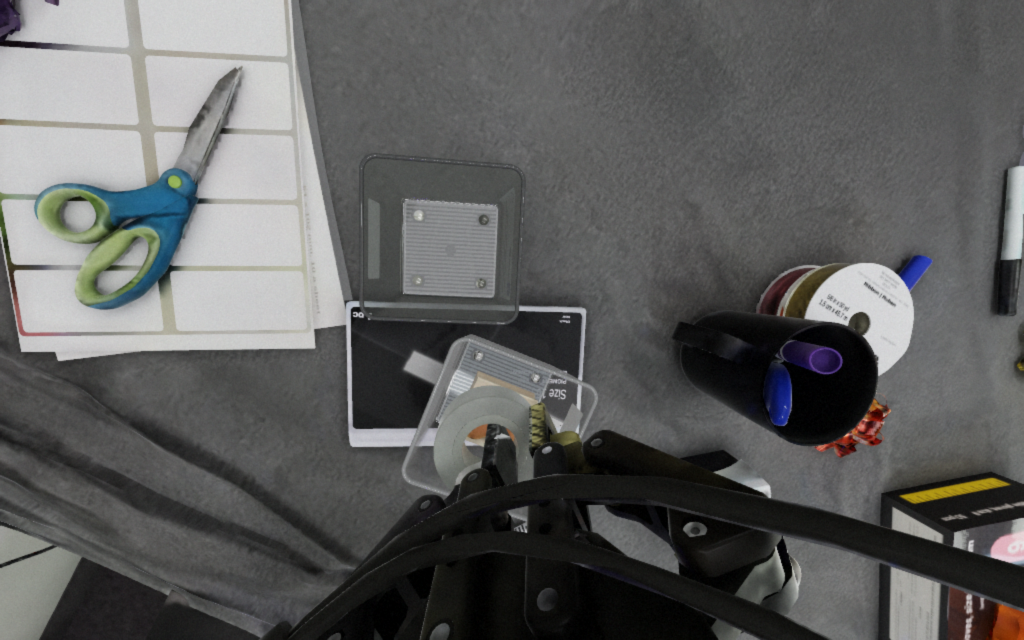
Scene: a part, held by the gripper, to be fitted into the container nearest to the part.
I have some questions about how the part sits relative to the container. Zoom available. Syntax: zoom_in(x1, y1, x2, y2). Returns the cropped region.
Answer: zoom_in(280, 150, 710, 580)
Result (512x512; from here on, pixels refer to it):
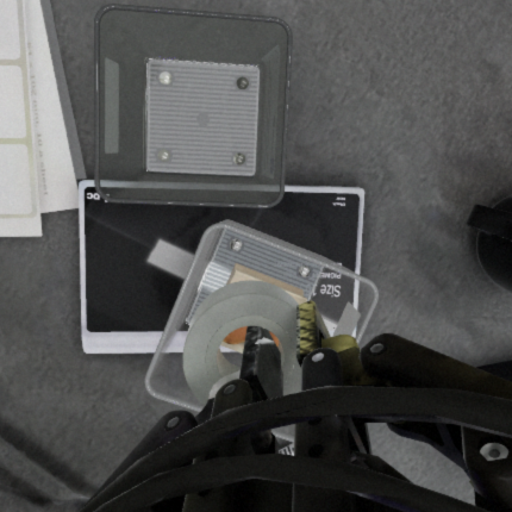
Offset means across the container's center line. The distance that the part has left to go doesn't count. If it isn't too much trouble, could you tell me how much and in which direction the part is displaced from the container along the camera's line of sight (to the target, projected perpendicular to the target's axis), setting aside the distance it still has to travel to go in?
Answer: 16 mm toward the camera
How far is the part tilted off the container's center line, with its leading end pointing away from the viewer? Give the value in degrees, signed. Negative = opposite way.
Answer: 2
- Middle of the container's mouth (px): (263, 338)
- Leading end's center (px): (249, 339)
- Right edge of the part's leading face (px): (308, 330)
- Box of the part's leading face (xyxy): [187, 279, 308, 396]
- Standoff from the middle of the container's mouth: 33 mm
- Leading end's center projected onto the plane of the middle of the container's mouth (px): (246, 311)
